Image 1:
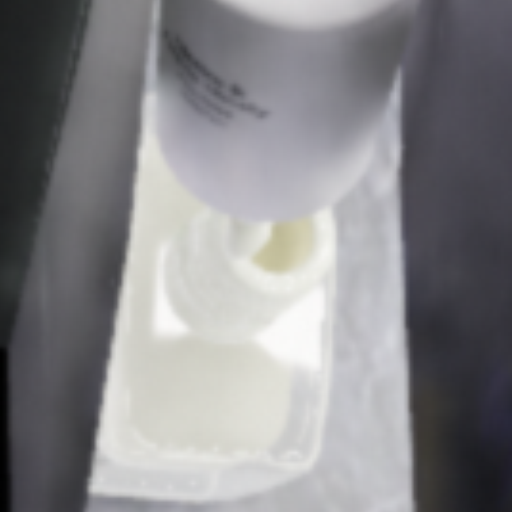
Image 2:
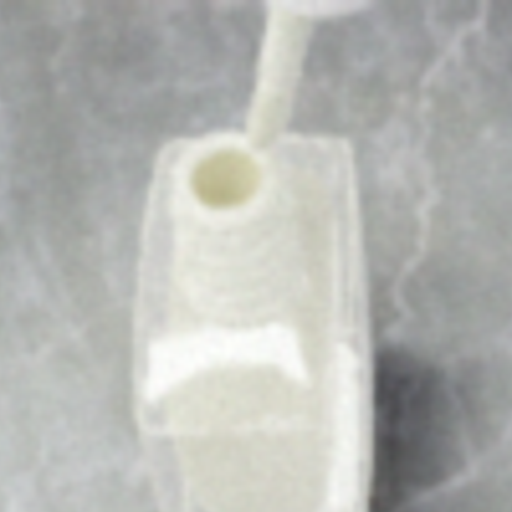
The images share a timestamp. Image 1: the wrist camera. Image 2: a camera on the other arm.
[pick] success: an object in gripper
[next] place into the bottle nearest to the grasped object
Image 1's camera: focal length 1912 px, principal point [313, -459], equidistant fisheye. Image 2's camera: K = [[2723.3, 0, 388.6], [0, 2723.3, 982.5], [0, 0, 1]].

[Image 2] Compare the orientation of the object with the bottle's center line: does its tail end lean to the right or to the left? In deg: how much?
Right, 16°

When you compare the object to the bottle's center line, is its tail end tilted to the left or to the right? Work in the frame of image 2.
Right

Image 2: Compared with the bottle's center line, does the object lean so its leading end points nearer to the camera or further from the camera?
Further

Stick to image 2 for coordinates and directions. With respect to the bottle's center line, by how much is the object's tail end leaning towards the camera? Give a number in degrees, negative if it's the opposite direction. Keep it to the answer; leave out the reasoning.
5

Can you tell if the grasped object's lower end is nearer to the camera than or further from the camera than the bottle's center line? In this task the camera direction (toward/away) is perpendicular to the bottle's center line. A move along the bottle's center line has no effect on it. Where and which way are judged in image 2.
Further

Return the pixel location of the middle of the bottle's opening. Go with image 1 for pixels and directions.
[278, 233]

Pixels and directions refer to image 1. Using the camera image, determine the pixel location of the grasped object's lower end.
[245, 247]

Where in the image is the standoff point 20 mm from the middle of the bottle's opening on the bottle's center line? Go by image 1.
[371, 157]

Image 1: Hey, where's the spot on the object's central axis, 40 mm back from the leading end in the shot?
[279, 41]

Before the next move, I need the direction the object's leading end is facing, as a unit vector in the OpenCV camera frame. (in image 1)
[-0.09, 0.65, 0.76]

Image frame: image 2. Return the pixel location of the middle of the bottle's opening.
[226, 177]

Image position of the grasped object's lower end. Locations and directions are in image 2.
[262, 144]

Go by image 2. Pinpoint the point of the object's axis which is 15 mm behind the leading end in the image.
[287, 36]

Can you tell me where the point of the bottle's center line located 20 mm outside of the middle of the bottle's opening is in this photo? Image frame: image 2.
[191, 26]

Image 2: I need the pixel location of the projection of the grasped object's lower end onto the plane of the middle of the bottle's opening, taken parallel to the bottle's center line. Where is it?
[264, 156]

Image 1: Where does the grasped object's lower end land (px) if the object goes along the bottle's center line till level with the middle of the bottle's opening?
[238, 253]

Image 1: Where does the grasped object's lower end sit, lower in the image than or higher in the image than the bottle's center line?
Lower

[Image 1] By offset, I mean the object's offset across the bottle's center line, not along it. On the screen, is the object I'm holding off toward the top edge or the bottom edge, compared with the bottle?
bottom
